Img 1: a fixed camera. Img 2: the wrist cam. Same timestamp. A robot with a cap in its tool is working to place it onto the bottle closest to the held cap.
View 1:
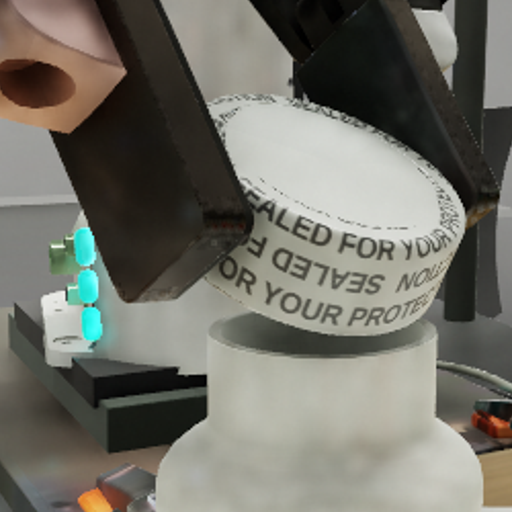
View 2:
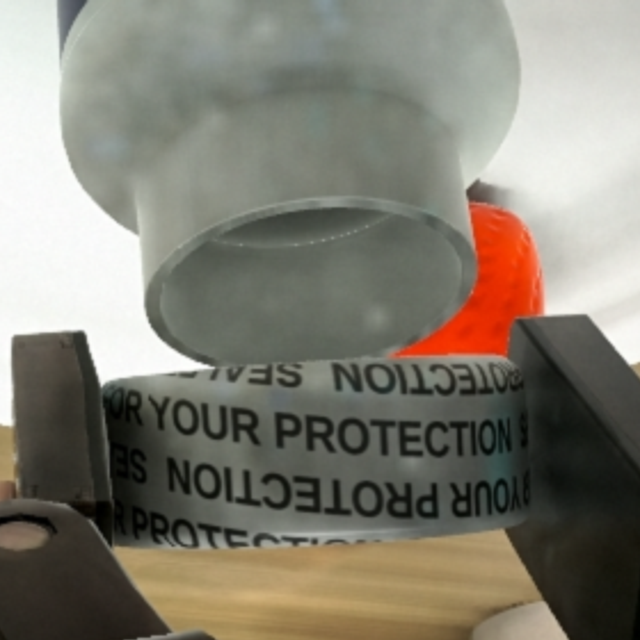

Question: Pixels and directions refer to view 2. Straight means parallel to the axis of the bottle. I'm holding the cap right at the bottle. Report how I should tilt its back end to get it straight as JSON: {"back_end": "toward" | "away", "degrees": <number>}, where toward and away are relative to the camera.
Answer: {"back_end": "toward", "degrees": 27}
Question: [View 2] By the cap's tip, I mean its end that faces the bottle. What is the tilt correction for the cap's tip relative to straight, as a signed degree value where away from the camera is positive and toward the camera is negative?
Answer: +27°
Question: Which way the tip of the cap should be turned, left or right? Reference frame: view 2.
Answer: It should be turned to the left.
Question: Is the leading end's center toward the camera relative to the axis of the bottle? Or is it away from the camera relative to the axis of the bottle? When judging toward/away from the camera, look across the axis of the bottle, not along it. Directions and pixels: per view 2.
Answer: Toward
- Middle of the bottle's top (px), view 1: (323, 327)
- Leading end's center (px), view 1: (296, 255)
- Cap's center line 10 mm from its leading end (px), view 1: (321, 195)
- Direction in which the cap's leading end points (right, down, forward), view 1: [-0.39, 0.82, 0.41]
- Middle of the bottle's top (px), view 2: (309, 294)
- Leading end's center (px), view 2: (302, 369)
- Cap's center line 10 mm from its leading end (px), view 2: (308, 476)
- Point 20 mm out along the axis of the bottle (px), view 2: (331, 480)
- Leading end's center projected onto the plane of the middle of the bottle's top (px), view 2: (291, 276)
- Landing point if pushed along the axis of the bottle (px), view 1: (295, 326)
